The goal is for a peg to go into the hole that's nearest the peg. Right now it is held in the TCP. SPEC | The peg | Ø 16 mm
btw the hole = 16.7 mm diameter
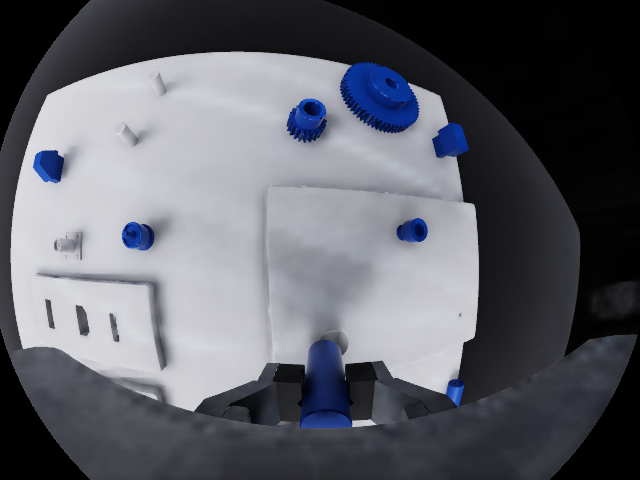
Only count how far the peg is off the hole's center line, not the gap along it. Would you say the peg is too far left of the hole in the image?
Yes

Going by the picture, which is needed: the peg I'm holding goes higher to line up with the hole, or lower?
higher

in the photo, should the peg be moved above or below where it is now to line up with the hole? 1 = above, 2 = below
1

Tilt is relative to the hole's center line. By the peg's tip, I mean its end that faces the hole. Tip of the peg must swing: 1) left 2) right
1

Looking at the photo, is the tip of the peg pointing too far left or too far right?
It's pointing too far right.

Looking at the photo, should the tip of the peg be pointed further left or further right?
It should be pointed further left.

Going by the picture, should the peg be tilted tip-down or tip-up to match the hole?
tip-down
